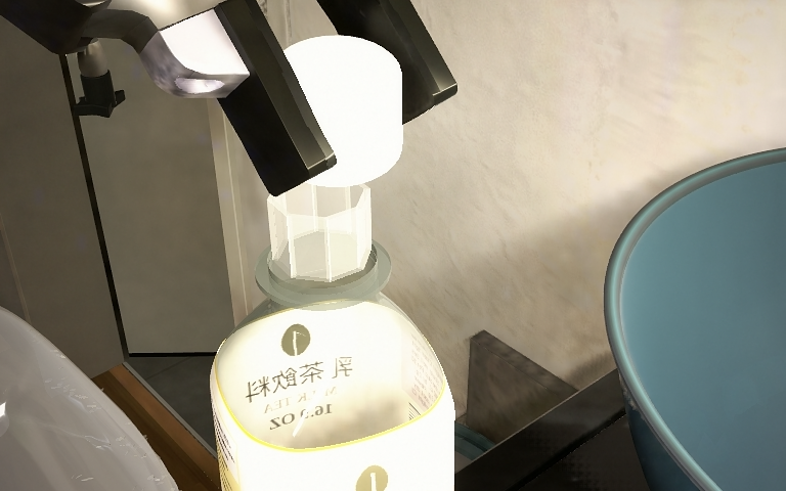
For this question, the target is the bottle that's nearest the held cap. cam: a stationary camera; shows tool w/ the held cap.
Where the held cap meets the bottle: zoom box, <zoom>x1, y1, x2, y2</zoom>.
<zoom>200, 0, 500, 300</zoom>
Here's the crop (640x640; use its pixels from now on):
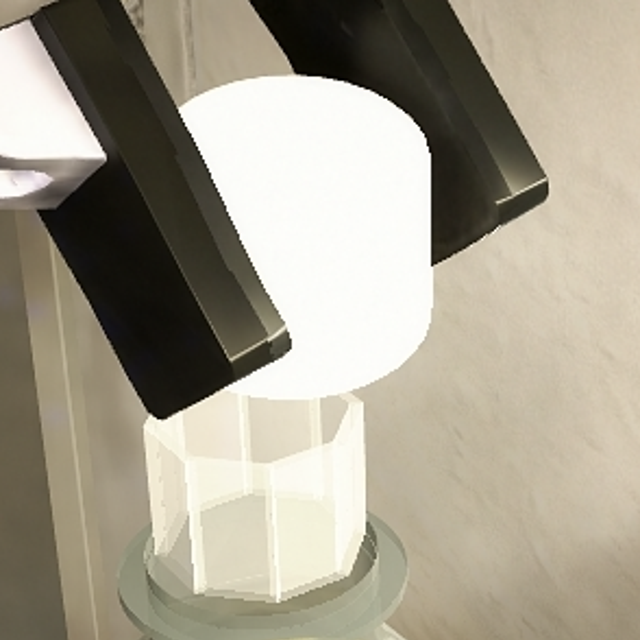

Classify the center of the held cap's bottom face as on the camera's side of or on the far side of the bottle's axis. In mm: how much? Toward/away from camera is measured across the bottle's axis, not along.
0.6 mm to the camera's side

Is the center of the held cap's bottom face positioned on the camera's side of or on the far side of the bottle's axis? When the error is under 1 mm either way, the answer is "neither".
neither

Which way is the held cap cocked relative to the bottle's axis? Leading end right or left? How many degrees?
0.0 degrees

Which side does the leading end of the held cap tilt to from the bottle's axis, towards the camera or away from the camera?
Away

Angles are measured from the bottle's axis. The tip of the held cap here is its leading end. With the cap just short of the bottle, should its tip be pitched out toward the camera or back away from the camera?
Out toward the camera
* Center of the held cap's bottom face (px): (292, 308)
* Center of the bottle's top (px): (253, 413)
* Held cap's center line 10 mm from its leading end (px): (289, 230)
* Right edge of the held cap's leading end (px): (430, 303)
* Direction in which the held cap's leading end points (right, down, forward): [-0.02, 0.71, 0.71]
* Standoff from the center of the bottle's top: 12.8 mm
